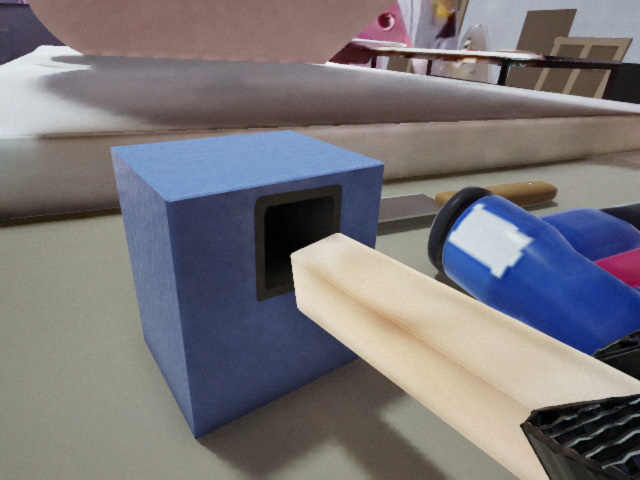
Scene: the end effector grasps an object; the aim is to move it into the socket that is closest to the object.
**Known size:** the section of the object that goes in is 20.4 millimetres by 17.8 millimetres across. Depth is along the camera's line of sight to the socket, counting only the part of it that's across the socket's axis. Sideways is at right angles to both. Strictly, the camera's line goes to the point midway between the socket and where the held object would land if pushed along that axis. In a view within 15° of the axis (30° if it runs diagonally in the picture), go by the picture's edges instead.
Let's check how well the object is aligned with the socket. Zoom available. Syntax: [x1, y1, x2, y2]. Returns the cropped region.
[220, 90, 570, 440]
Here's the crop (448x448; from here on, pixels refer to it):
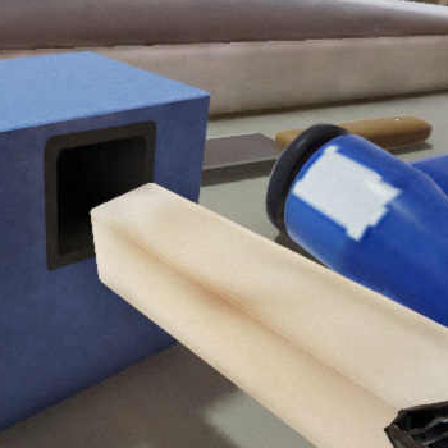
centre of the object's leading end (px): (124, 229)
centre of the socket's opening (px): (102, 194)
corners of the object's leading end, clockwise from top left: (87, 208), (151, 177), (155, 247), (97, 280)
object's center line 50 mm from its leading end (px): (319, 358)
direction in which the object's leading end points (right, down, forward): [-0.63, -0.37, 0.68]
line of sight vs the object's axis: 49 deg
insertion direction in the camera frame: [-0.59, -0.37, 0.72]
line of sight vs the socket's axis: 42 deg
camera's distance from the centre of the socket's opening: 12.0 cm
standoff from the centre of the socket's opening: 6.3 mm
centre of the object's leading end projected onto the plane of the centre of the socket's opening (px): (108, 217)

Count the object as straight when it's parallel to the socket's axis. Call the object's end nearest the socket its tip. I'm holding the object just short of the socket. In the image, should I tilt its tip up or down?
Up

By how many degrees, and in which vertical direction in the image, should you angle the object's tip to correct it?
2° up

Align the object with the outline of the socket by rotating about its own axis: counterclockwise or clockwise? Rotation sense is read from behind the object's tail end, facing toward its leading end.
clockwise

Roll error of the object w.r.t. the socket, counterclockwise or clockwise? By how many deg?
counterclockwise, 9 deg

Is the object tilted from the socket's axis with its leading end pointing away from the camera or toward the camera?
toward

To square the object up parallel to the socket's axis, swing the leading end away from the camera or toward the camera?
away

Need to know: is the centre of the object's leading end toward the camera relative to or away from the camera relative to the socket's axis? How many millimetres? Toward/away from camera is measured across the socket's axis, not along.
away, 5.7 mm

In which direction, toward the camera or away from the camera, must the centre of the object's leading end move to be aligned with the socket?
toward
